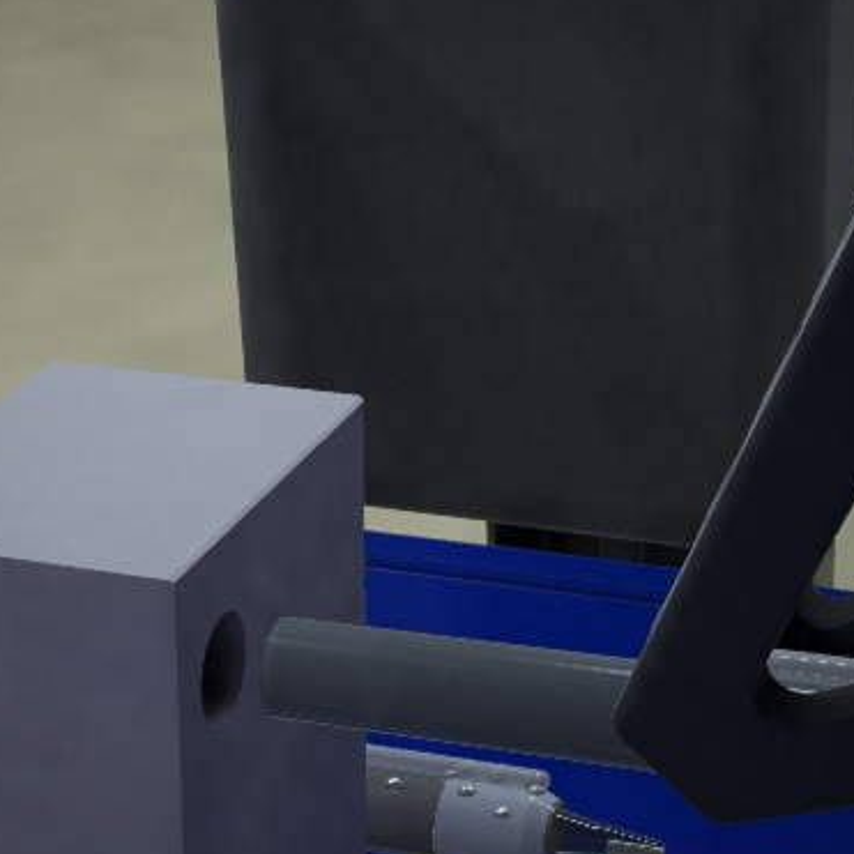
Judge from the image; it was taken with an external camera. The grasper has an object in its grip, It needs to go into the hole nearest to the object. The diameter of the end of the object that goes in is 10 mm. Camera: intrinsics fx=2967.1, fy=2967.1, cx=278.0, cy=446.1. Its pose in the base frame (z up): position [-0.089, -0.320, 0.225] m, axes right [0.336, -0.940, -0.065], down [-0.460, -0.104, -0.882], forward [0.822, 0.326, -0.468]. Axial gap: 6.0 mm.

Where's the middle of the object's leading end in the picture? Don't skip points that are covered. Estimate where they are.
(277, 666)

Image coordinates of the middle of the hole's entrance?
(223, 668)

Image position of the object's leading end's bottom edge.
(271, 717)

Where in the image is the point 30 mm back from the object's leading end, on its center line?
(574, 706)

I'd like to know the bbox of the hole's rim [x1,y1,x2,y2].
[200, 610, 246, 727]

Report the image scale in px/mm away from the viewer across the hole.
3.6

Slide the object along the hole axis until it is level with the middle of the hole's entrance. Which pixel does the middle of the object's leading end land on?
(220, 658)

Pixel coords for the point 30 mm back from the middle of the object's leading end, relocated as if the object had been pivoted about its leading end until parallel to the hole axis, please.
(573, 711)

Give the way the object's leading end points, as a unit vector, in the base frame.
[0.01, 1.00, -0.01]

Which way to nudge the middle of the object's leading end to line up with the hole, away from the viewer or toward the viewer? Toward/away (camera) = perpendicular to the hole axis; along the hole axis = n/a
away

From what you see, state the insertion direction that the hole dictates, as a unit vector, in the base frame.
[0.02, 1.00, 0.00]

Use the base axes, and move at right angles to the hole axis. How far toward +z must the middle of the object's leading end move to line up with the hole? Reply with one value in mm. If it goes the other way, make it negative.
-1.5

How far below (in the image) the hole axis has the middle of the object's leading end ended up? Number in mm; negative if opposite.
-1.0

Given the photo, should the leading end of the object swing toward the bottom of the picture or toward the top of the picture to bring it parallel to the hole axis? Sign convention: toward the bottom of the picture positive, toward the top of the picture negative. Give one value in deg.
-1
